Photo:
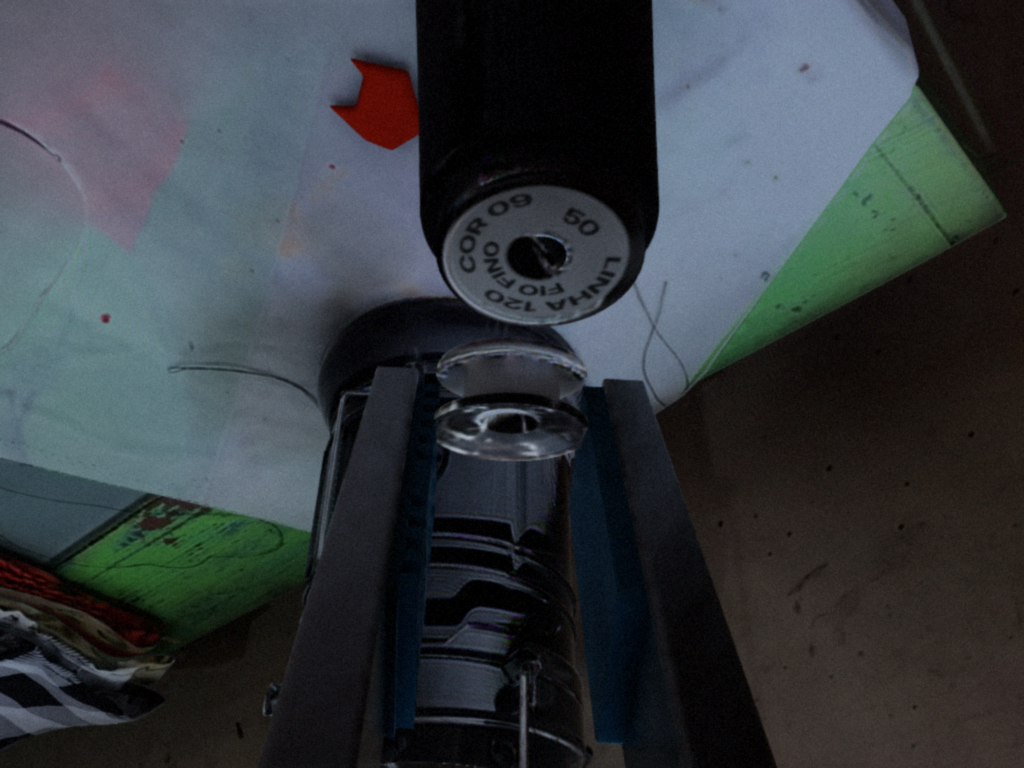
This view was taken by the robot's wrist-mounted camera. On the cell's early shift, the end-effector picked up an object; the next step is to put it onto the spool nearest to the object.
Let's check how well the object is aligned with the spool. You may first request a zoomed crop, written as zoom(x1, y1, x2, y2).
zoom(290, 80, 730, 520)
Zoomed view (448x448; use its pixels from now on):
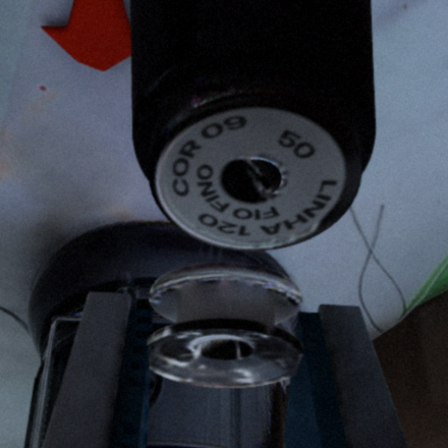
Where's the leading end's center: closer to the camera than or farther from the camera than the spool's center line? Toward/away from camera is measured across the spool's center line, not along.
Farther
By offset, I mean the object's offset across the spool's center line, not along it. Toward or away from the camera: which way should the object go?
Toward the camera
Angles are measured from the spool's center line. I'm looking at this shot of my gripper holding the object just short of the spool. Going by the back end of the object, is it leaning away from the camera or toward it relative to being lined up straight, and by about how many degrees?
Away from the camera, 16°
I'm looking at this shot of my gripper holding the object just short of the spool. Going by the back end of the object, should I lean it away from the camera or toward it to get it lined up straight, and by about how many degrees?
Toward the camera, 16°
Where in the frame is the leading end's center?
[225, 295]
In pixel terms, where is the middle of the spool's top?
[255, 179]
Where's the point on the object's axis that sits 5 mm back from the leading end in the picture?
[224, 329]
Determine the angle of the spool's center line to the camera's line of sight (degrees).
43
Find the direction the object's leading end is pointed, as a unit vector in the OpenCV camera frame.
[0.02, -0.91, 0.41]
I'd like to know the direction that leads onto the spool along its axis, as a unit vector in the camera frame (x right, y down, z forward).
[0.01, -0.77, 0.64]
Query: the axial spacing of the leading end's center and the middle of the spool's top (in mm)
20.8
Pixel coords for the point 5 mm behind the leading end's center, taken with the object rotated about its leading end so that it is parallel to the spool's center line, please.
[225, 323]
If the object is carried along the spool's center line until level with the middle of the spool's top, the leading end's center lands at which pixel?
[226, 190]
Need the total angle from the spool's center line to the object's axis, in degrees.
16
